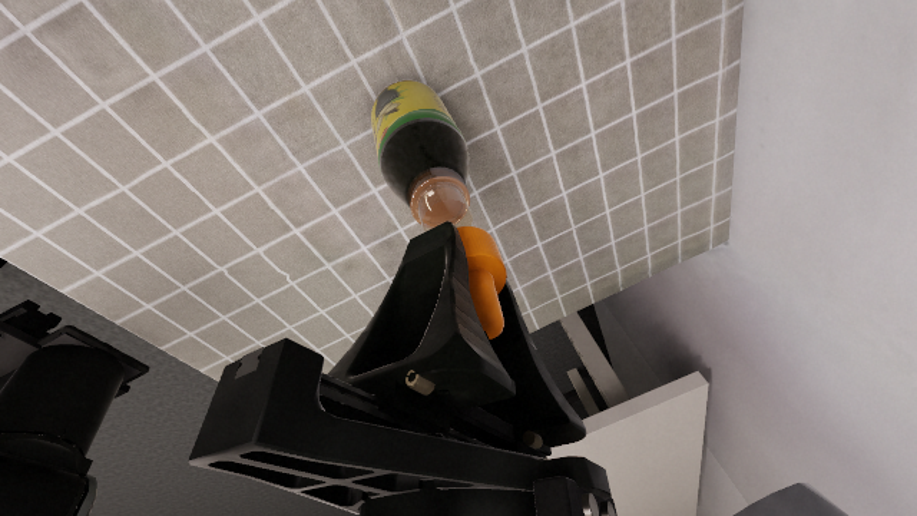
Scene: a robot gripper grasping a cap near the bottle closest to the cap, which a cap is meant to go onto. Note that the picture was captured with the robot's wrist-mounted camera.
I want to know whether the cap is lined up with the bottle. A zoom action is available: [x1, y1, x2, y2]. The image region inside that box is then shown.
[350, 140, 580, 370]
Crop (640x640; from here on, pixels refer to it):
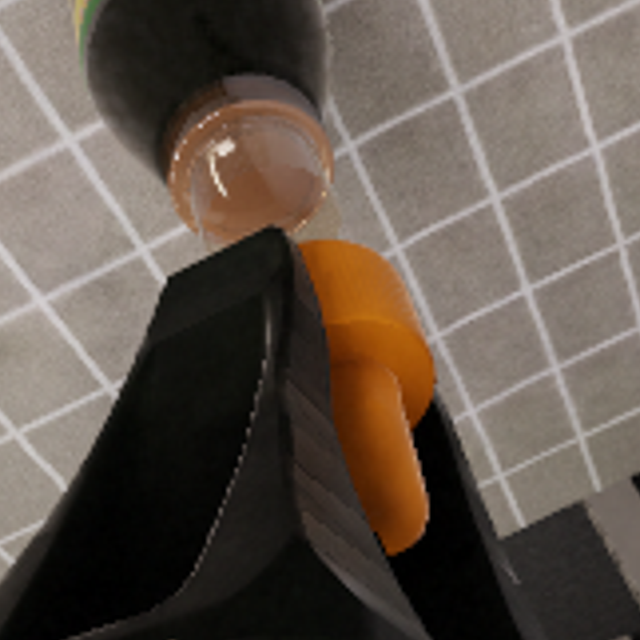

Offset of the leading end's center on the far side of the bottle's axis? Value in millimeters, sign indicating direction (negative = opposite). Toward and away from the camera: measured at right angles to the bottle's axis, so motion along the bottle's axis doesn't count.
-1.9

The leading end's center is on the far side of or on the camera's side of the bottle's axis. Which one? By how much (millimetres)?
Camera's side, 1.9 mm

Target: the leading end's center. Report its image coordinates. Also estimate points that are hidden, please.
(309, 321)

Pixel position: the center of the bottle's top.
(256, 185)

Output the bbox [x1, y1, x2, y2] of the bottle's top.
[187, 123, 323, 243]

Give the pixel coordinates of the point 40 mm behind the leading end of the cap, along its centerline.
(384, 513)

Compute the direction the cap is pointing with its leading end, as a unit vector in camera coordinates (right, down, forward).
[-0.24, -0.62, 0.75]

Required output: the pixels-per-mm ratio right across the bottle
5.4

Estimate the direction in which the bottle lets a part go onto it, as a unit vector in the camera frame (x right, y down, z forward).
[-0.23, -0.62, 0.75]

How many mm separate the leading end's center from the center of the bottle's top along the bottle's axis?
43.4 mm

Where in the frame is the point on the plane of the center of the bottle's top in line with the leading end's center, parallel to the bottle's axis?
(254, 177)

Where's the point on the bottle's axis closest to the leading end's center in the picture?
(310, 330)

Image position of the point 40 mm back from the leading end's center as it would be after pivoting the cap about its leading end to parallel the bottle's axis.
(381, 513)
